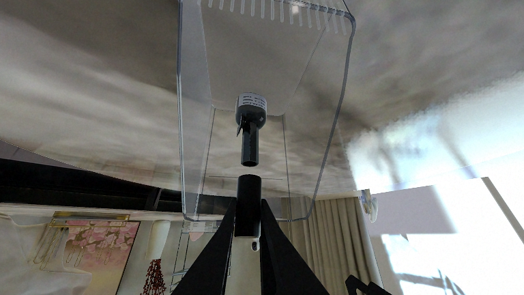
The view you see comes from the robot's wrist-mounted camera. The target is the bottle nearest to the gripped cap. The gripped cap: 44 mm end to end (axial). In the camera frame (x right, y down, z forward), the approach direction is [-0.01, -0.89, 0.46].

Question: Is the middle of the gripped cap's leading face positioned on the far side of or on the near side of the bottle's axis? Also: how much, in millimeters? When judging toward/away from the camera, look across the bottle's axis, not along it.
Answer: Can't tell exactly from this view: probably between 2.0 mm to the near side and 9.0 mm to the far side. I'd look again from closer, or from another side.
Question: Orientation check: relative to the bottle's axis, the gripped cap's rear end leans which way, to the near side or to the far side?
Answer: Near side
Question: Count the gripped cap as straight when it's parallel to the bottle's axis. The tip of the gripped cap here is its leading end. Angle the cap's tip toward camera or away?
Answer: toward
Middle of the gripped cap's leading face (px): (249, 179)
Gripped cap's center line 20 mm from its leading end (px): (248, 202)
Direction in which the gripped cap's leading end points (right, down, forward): [0.00, -0.83, 0.55]
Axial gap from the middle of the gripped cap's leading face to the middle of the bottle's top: 14.1 mm
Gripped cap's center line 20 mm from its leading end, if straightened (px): (249, 203)
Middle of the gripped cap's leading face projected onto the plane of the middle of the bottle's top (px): (250, 163)
